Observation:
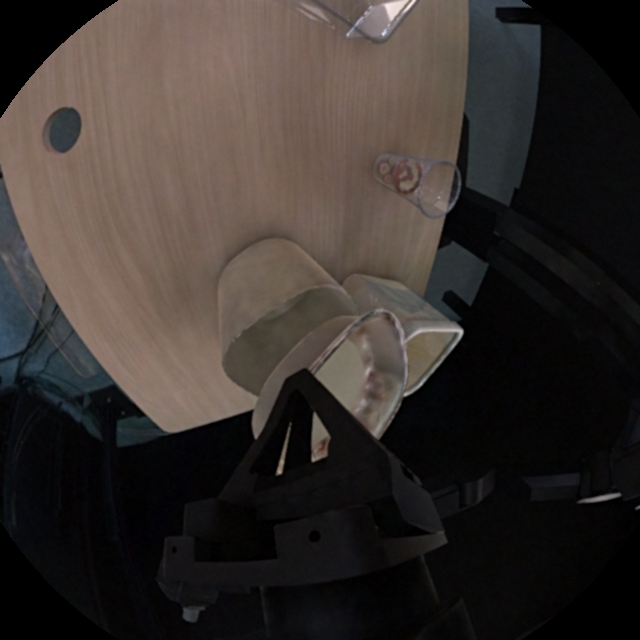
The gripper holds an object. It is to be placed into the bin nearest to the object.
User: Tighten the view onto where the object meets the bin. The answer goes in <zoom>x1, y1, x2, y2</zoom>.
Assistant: <zoom>110, 180, 480, 550</zoom>
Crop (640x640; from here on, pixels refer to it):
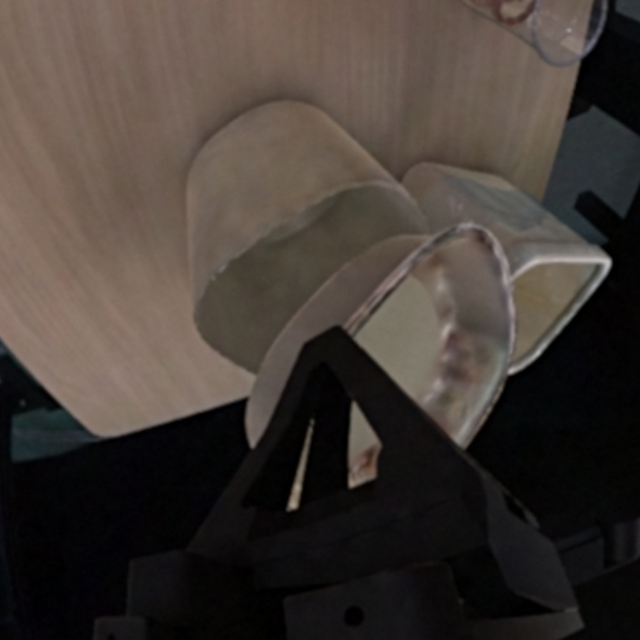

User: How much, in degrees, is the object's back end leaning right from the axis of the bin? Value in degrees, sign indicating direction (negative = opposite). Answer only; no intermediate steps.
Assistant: 24

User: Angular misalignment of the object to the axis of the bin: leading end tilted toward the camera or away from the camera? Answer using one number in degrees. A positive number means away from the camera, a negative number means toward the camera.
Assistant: 11

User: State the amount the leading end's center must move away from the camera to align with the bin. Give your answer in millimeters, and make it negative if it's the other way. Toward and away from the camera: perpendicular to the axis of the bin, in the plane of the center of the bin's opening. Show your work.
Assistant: Leading end at [369, 372], bin at [332, 300]
Gap along the axis ≈ 58.4 mm
Pushed straight in, it lands at [324, 289]
Its miss has a component of 13.7 px toward the camera
Scale that way ≈ 1.08 px/mm
Offset = 13.7 / 1.08 = 12.7 mm
Answer: 12.7
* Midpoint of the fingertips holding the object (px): [333, 346]
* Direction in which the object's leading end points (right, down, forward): [-0.69, -0.26, 0.68]
